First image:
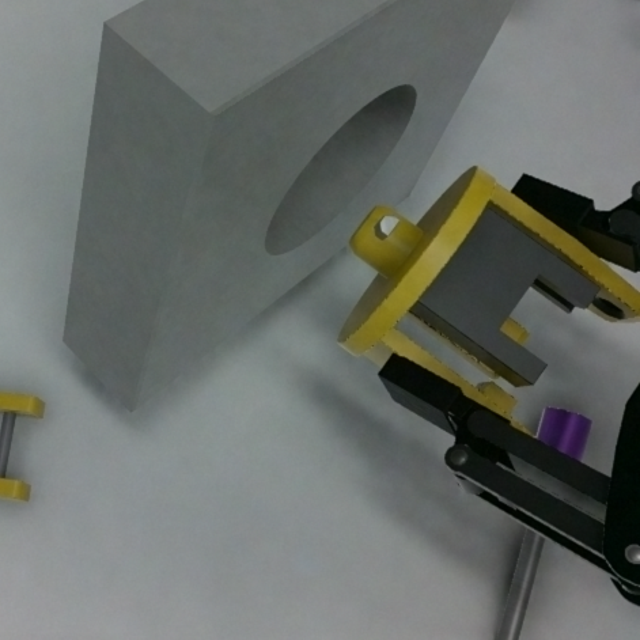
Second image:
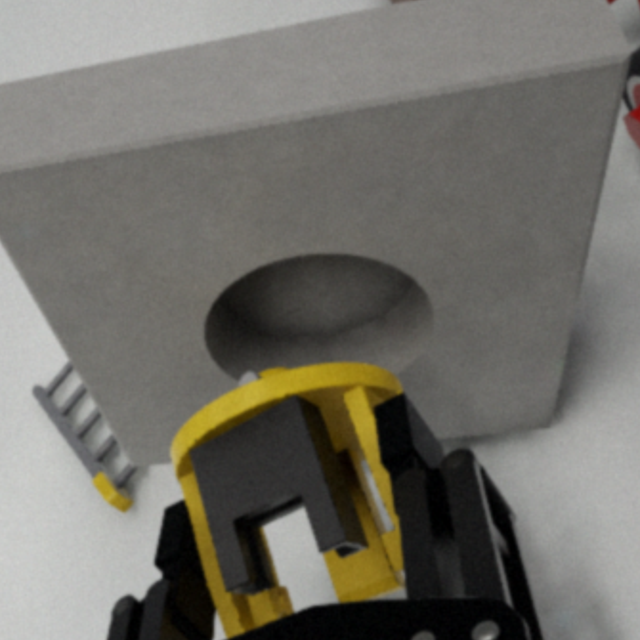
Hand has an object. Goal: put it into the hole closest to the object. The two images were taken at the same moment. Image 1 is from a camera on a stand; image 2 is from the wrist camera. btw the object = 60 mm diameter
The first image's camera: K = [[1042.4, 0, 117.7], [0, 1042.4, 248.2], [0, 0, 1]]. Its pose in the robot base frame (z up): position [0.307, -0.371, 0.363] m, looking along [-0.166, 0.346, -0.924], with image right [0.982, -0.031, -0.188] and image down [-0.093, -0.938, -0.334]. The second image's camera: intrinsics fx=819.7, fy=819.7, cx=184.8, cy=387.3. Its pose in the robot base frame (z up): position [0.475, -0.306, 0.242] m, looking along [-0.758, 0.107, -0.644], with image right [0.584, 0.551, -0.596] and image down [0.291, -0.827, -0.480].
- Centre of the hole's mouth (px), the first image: [341, 173]
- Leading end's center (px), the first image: [362, 223]
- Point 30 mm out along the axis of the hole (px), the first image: [422, 241]
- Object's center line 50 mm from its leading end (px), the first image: [516, 336]
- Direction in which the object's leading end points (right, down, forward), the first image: [-0.79, -0.60, 0.12]
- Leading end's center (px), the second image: [270, 379]
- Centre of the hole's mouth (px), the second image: [317, 333]
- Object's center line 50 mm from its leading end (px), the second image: [330, 562]
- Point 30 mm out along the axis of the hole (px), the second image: [324, 426]
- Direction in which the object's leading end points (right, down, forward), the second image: [-0.23, -0.85, 0.47]
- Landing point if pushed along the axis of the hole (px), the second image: [268, 329]
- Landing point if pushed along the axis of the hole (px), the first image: [316, 185]
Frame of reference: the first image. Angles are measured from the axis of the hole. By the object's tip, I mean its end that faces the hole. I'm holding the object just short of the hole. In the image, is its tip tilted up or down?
Down
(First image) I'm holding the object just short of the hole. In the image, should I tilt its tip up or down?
Up
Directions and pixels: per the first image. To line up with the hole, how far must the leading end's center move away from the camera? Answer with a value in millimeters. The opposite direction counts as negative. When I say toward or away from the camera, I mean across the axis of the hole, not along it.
11.4
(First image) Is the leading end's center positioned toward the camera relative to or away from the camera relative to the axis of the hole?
Toward
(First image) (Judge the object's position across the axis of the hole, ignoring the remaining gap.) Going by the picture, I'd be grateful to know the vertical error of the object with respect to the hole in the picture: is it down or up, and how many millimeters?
Down, 6.9 mm
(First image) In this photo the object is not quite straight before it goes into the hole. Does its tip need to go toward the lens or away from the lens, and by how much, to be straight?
Away from the lens, 16°
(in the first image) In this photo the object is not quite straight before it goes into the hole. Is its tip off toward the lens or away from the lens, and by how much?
Toward the lens, 16°
